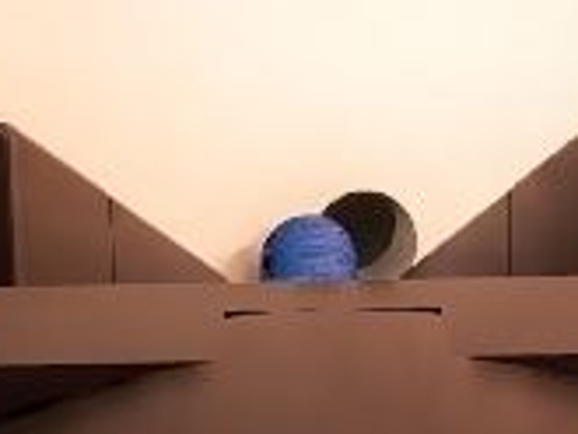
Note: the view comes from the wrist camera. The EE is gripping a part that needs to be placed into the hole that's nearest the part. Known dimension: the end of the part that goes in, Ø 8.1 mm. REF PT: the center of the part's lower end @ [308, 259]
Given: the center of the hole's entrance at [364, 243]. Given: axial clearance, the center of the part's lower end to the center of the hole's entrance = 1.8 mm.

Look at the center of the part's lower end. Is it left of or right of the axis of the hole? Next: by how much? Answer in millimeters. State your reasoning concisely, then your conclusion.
Leading end at [308, 259], hole at [364, 243]
Gap along the axis ≈ 1.8 mm
Pushed straight in, it lands at [306, 256]
Its miss has a component of 57.5 px left
Scale that way ≈ 11.63 px/mm
Offset = 57.5 / 11.63 = 4.9 mm
Answer: 4.9 mm left

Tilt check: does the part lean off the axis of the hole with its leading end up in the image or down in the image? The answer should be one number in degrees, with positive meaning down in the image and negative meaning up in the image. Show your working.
Leading end at [308, 259]
10 mm back along its center line: [311, 302]
If it were straight, that would be at [319, 277]
The difference has a component of 25.0 px down in the image
At about 12.28 px/mm, that's 25.0 / 12.28 = 2.0 mm
Its back end leans asin(2.0 / 10) = 12° that way, so its leading end points up in the image
Answer: -12

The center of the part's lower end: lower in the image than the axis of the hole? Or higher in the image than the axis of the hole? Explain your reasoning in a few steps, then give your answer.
Leading end at [308, 259], hole at [364, 243]
Gap along the axis ≈ 1.8 mm
Pushed straight in, it lands at [306, 256]
Its miss has a component of 11.5 px down in the image
Scale that way ≈ 11.55 px/mm
Offset = 11.5 / 11.55 = 1.0 mm
Answer: lower
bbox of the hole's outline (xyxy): [313, 193, 415, 295]
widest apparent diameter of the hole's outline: 105 px
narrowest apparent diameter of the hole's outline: 102 px
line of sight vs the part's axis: 20°
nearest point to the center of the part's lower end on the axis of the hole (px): [366, 246]
